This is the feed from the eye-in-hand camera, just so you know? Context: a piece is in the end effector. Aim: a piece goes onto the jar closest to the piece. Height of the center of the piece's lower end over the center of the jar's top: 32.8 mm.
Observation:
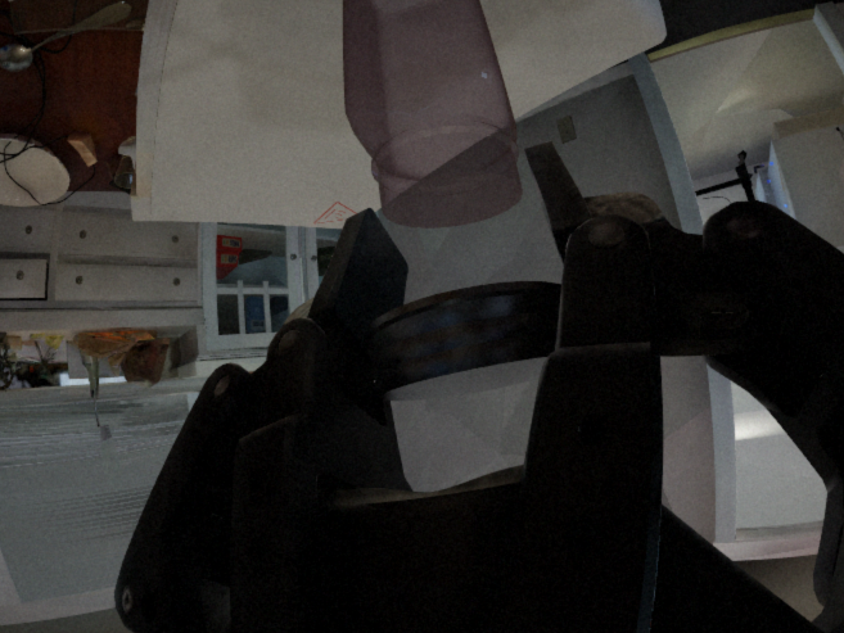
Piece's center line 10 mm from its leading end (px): (481, 372)
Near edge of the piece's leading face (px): (466, 286)
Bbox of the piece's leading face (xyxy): [362, 280, 579, 351]
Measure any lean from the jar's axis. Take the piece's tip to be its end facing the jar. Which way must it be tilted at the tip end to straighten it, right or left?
right
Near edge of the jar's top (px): (448, 173)
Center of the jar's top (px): (453, 204)
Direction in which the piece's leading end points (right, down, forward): [-0.19, -0.94, 0.27]
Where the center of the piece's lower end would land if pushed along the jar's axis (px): (451, 173)
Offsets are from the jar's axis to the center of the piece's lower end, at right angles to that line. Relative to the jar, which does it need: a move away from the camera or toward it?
away
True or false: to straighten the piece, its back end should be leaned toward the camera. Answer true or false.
false
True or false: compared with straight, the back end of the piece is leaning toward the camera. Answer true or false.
true
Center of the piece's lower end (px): (472, 323)
